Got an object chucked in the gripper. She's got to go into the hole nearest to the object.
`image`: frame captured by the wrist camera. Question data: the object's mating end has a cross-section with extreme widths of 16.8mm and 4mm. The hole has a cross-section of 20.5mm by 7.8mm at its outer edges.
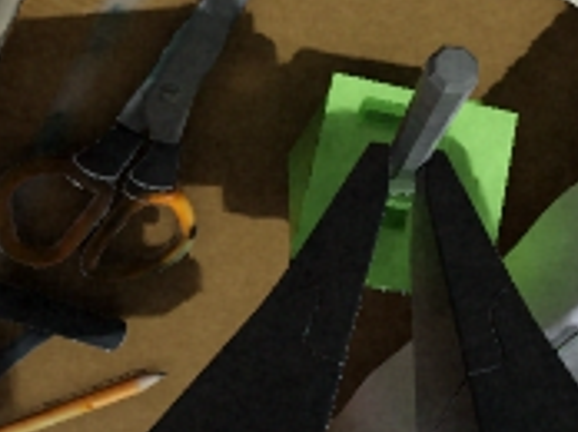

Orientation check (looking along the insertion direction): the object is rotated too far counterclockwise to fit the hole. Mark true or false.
True
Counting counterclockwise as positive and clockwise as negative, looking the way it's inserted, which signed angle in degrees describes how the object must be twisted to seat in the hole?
-10°
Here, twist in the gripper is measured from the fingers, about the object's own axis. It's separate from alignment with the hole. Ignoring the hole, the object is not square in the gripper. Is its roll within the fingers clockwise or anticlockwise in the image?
Anticlockwise
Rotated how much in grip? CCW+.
+6°
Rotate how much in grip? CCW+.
-6°
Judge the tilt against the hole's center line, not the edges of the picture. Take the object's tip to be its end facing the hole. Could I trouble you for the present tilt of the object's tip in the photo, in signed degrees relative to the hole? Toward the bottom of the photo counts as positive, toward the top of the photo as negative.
+4°
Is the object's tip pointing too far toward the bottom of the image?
Yes
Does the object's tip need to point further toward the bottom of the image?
No
